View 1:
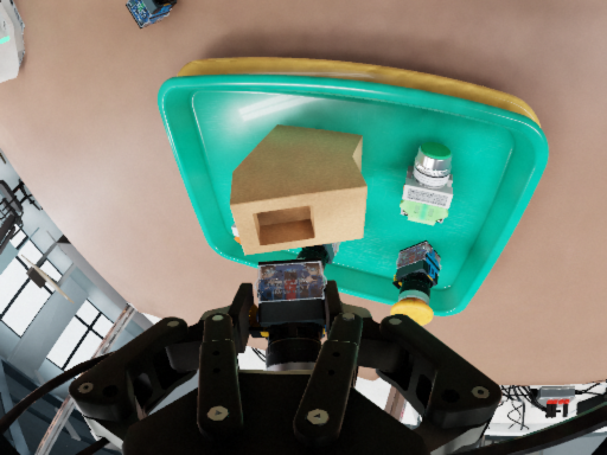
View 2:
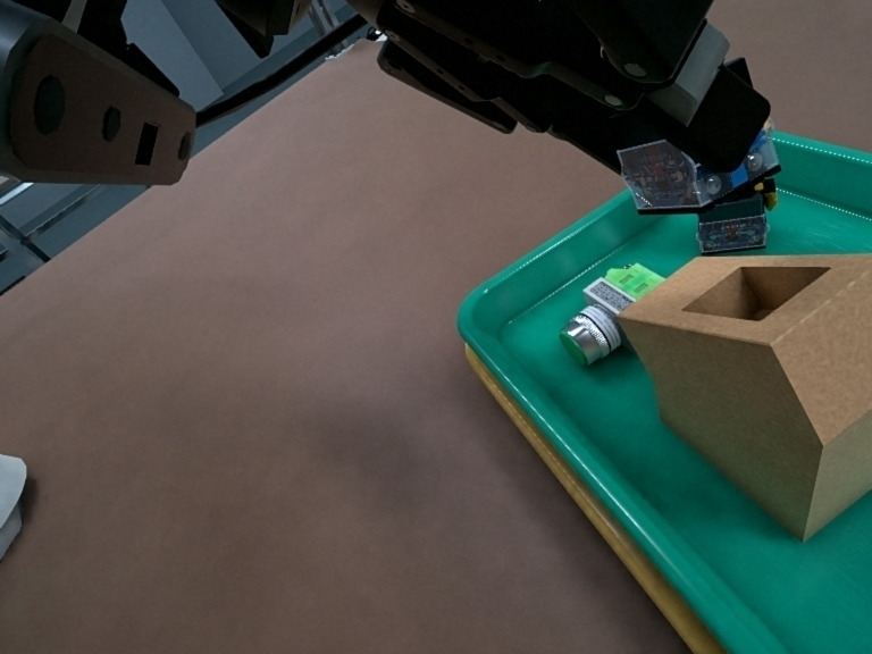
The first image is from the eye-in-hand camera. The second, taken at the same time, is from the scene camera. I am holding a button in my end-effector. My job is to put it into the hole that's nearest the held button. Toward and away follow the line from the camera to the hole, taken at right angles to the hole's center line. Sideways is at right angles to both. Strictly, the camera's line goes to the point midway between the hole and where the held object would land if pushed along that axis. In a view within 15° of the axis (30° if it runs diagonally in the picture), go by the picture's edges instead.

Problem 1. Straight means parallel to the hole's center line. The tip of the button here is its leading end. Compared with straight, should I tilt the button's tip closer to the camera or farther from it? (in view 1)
Farther from the camera.

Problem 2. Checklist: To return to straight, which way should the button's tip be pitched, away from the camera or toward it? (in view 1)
The tip should be pitched 6.2° away from the camera.

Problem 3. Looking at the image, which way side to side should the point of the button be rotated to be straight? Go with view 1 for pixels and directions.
Left

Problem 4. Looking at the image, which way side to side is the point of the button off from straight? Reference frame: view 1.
Right

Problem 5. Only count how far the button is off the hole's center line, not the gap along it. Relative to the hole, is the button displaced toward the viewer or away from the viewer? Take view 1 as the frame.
Away from the viewer

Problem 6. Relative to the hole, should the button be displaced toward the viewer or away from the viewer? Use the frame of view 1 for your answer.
Toward the viewer
